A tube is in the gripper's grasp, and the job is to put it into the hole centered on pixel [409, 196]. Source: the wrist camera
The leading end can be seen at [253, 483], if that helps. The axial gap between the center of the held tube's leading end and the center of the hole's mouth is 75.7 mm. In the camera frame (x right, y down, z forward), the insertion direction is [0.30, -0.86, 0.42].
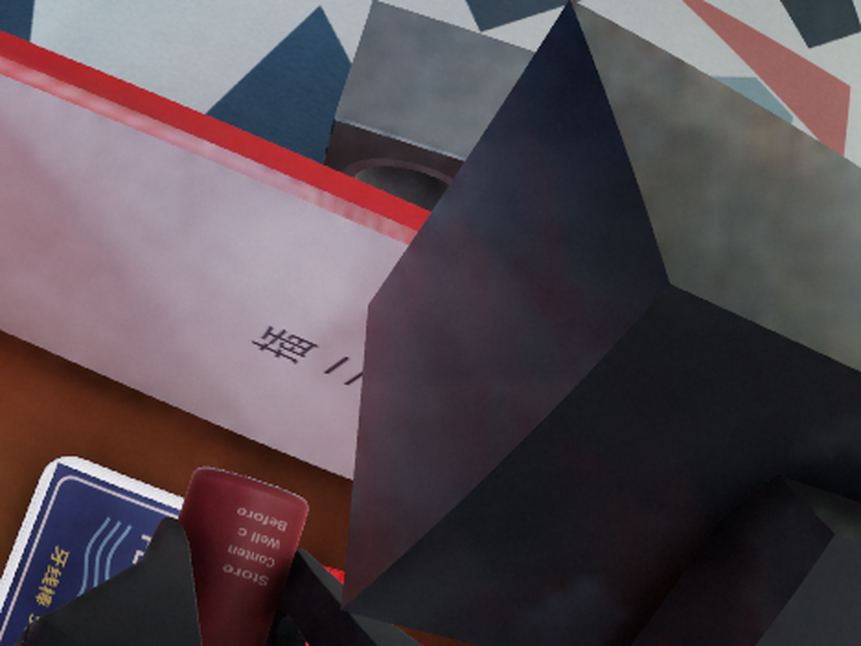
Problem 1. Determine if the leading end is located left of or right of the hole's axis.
Left
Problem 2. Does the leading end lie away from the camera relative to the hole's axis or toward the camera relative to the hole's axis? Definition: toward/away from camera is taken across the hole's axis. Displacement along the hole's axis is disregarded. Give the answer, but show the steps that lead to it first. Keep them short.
Leading end at [253, 483], hole at [409, 196]
Gap along the axis ≈ 75.7 mm
Pushed straight in, it lands at [362, 140]
Its miss has a component of 40.2 px toward the camera
Scale that way ≈ 2.05 px/mm
Offset = 40.2 / 2.05 = 19.6 mm
=> Toward
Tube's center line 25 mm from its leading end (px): [212, 608]
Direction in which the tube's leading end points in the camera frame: [0.30, -0.86, 0.41]
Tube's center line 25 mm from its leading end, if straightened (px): [211, 608]
